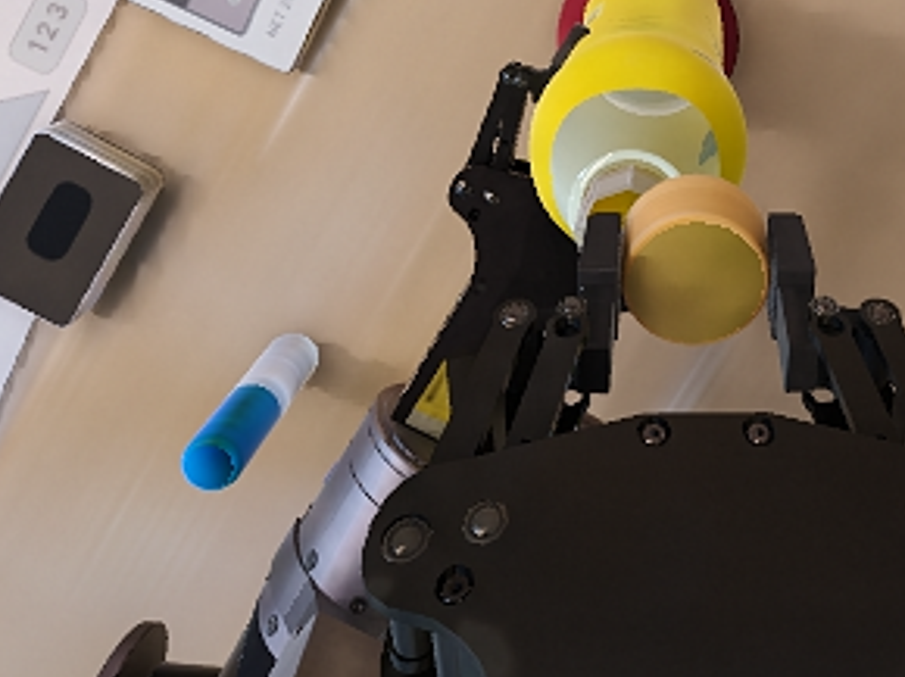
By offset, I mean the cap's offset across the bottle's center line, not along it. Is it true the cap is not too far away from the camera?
Yes
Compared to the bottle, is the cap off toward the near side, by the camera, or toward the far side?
Toward the near side, 8.7 mm.
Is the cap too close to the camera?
Yes.
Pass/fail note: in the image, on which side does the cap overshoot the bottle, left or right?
Right
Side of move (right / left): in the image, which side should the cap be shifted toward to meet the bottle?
Left
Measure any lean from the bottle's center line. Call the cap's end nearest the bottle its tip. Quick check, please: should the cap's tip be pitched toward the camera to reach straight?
No
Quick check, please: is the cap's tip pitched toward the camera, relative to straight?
Yes
